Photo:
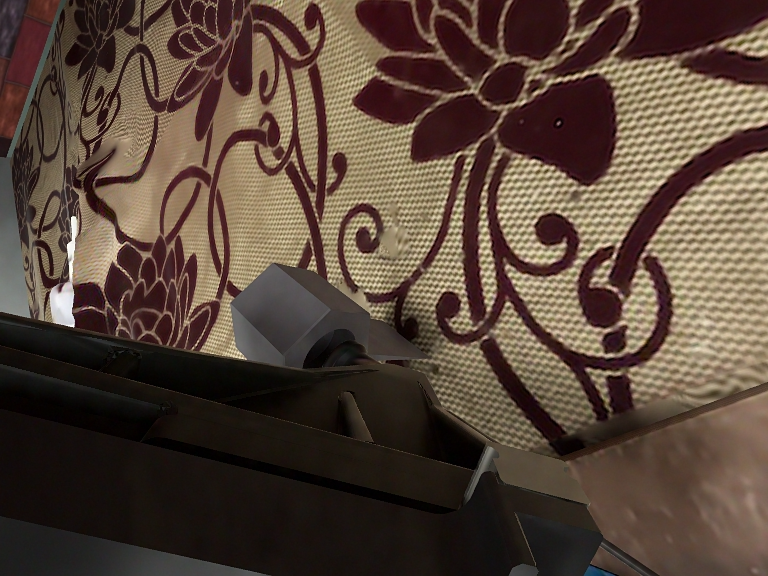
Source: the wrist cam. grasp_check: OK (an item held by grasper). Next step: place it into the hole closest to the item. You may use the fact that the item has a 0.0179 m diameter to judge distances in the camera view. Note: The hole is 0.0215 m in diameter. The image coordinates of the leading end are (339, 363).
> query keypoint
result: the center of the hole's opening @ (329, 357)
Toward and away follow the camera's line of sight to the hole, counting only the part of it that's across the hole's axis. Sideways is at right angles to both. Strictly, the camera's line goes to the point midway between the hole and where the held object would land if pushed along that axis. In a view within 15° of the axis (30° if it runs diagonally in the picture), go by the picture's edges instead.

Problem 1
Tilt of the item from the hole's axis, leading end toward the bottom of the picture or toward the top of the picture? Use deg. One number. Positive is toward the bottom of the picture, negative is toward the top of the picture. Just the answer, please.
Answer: 7
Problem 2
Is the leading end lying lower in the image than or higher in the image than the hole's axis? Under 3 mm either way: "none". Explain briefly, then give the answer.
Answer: Leading end at (339, 363), hole at (329, 357)
Gap along the axis ≈ 4.7 mm
Pushed straight in, it lands at (330, 355)
Its miss has a component of 1.5 px toward the top of the picture
Scale that way ≈ 3.11 px/mm
Offset = 1.5 / 3.11 = 0.5 mm
Answer: none
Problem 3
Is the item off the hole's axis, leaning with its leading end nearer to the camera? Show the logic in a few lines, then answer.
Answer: If it were straight, the item would be seen about 56° from end-on
It's seen about 59° from end-on
Its back end leans 59 - 56 = 3° further from the camera, so its leading end points nearer to the camera
Answer: yes
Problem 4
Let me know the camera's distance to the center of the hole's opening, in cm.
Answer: 16.0 cm
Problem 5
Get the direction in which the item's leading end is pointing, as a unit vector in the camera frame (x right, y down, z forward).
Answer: [-0.76, -0.40, 0.51]
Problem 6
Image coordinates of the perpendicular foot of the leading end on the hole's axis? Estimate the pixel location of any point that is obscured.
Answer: (338, 365)
